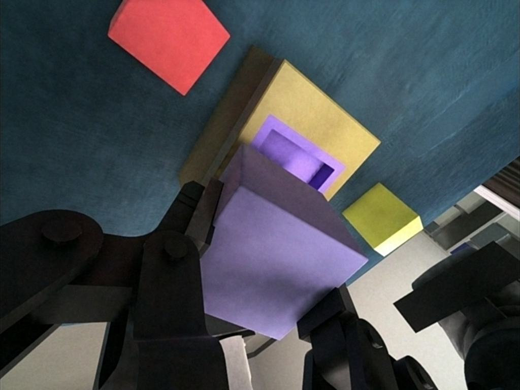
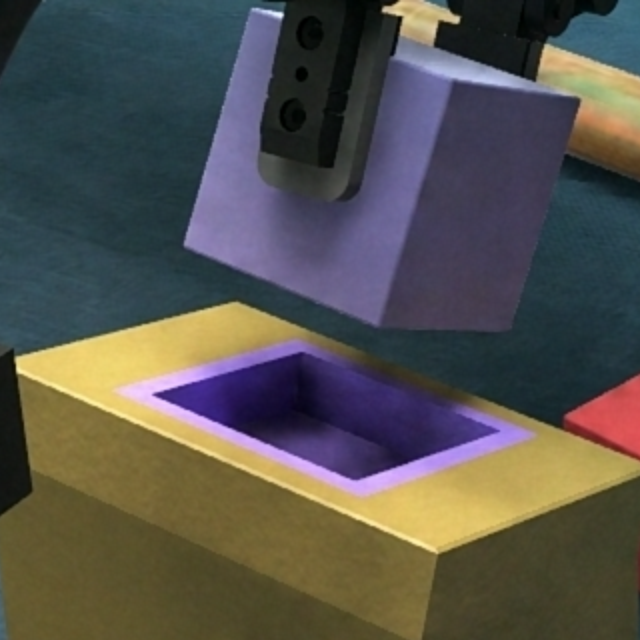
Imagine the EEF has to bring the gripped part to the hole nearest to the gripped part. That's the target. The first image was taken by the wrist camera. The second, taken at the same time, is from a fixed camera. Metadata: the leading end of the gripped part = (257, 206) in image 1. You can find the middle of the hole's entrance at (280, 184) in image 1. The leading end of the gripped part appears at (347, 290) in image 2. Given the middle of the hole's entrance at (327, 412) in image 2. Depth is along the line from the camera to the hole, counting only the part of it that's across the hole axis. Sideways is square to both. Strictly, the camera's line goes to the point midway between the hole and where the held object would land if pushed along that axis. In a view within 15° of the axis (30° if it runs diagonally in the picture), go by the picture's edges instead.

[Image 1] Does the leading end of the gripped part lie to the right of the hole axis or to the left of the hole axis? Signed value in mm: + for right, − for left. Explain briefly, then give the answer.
Leading end at (257, 206), hole at (280, 184)
Gap along the axis ≈ 20.1 mm
Pushed straight in, it lands at (251, 187)
Its miss has a component of 28.1 px left
Scale that way ≈ 1.62 px/mm
Offset = 28.1 / 1.62 = 17.3 mm
So: -17.3

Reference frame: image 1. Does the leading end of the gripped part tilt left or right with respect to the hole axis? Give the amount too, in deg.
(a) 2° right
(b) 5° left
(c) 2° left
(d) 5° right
d

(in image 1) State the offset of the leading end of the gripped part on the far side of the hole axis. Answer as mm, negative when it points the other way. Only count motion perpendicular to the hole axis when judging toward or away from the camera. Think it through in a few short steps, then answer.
Image 1: leading end at (257, 206), hole at (280, 184)
Image 2: leading end at (347, 290), hole at (327, 412)
Let g be the gap along the axis, d the offset away from image 1's camera, and s the offset to the right in image 1
s ≈ -17.3 mm
In image 1 it looks 4.3 mm out along the axis: 0.56 g + 0.82 d + 0.09 s = 4.3
In image 2 it looks 25.2 mm out along the axis: 0.94 g - 0.13 d - 0.31 s = 25.2
Solving: g = 20.2 mm, d = -6.6 mm
So: -6.6

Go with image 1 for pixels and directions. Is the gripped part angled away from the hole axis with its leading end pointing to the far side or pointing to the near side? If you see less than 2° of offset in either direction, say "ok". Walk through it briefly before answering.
If it were straight, the gripped part would be seen about 37° from end-on
It's seen about 29° from end-on
Its tail end leans 37 - 29 = 8° to the near side, so its leading end points to the far side
So: far side
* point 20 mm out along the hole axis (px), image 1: (290, 202)
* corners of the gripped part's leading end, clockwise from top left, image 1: (242, 141), (322, 193), (268, 256), (193, 218)
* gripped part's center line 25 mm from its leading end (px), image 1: (260, 234)
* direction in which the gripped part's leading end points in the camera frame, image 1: [-0.06, -0.44, 0.89]
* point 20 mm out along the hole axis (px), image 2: (344, 319)
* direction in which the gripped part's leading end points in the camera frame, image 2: [-0.27, 0.94, 0.20]
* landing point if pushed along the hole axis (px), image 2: (331, 382)
